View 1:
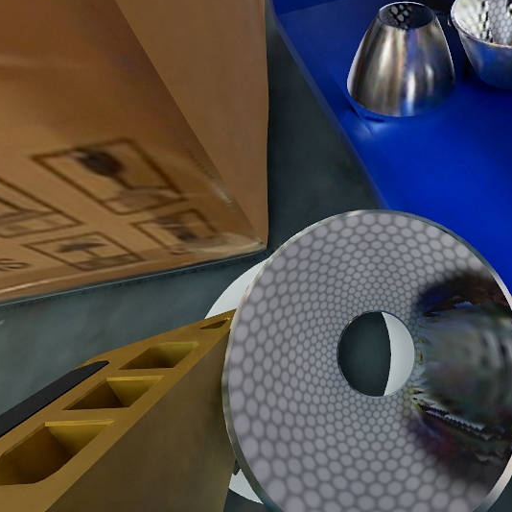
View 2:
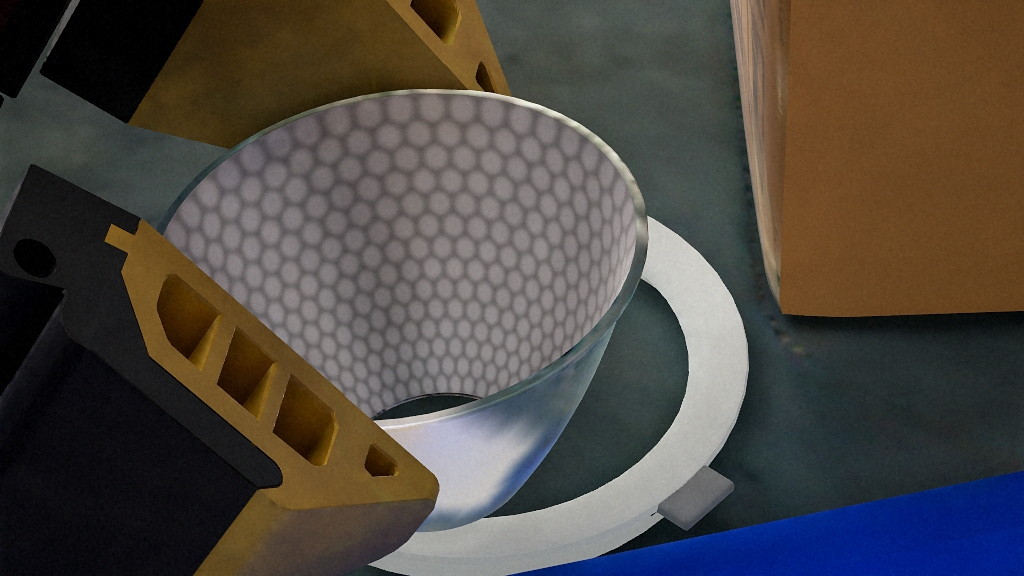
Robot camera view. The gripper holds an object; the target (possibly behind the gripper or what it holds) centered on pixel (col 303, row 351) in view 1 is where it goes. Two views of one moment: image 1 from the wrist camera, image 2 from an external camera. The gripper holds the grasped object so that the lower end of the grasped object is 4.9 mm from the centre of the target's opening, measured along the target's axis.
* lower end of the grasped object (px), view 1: [376, 351]
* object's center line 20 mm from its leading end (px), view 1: [376, 348]
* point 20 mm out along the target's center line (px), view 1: [291, 343]
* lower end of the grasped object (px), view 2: [434, 459]
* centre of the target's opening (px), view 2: [478, 354]
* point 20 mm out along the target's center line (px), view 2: [472, 267]
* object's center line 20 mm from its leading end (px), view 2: [417, 369]
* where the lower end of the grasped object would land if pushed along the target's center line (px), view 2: [436, 480]
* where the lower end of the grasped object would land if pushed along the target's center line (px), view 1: [376, 353]
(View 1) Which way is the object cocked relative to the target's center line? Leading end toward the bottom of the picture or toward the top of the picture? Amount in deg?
5° up
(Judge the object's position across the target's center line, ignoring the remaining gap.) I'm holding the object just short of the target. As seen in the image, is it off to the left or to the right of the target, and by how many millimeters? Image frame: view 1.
To the right, 29.0 mm
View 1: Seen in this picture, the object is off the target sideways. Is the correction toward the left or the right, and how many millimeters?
Toward the left, 29.0 mm
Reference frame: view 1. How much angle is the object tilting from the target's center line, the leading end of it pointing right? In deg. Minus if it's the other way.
0
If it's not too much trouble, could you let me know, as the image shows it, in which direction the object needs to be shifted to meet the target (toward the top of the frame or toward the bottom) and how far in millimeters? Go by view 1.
Toward the top of the frame, 0.8 mm
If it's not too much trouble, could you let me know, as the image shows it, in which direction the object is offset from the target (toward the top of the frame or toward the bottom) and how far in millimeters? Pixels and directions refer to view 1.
Toward the bottom of the frame, 0.8 mm
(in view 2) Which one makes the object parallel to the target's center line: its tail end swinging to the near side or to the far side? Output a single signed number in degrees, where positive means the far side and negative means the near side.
-1
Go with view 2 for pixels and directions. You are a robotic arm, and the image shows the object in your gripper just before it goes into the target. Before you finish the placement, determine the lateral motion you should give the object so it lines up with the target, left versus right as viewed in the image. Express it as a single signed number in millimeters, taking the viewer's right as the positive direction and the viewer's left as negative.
+8.4 mm
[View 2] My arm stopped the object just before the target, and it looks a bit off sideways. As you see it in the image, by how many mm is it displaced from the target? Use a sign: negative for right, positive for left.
+8.4 mm
